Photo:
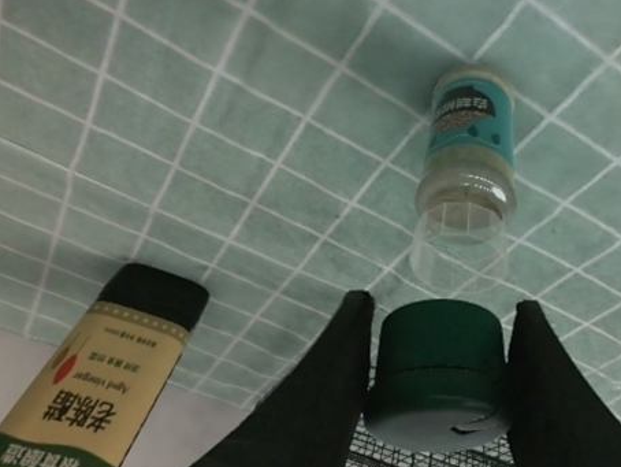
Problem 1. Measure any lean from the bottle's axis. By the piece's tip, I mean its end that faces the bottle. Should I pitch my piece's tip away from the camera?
Yes.
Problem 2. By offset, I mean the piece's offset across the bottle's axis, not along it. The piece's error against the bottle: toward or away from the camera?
Toward
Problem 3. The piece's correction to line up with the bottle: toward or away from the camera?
Away
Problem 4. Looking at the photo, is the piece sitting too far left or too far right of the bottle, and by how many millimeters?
Too far left, 3 mm
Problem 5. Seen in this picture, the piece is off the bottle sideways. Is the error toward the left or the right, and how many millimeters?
Toward the left, 3 mm
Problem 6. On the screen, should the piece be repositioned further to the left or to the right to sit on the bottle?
It should be repositioned further to the right.
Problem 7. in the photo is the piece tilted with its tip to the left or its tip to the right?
left
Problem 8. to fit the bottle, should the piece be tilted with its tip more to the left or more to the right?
right
